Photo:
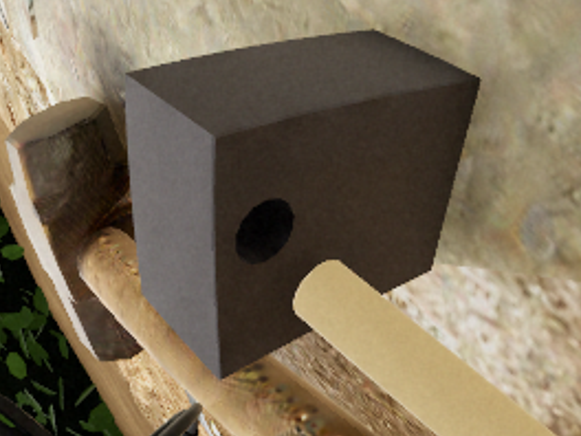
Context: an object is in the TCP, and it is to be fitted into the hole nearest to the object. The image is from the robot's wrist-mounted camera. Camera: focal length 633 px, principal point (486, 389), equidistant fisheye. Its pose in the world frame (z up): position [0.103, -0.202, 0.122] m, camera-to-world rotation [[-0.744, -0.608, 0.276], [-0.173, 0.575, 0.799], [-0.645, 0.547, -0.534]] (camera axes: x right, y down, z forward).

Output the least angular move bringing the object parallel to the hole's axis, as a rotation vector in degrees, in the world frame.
[0, 8, 11]

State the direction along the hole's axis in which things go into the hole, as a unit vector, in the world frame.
[1.00, 0.03, 0.00]

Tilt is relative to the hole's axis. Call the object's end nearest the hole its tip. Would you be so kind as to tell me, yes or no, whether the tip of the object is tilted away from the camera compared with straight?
No

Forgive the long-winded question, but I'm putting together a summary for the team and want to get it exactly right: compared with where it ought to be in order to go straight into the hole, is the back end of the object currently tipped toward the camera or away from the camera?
Away

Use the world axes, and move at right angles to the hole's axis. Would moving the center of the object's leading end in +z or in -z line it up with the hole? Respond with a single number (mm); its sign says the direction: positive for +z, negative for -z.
1.9

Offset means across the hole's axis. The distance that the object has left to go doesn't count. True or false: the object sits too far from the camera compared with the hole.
True

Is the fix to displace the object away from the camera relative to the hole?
No

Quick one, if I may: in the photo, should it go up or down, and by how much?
Up, 2.0 mm

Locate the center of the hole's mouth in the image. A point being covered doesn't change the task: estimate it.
(265, 232)

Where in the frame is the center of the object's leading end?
(312, 283)

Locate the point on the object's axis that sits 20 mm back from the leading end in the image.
(385, 341)

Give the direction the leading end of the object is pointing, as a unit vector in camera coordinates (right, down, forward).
[-0.78, -0.62, 0.07]

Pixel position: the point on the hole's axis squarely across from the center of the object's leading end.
(303, 263)

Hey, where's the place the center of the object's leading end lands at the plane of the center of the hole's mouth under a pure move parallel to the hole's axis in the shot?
(275, 252)
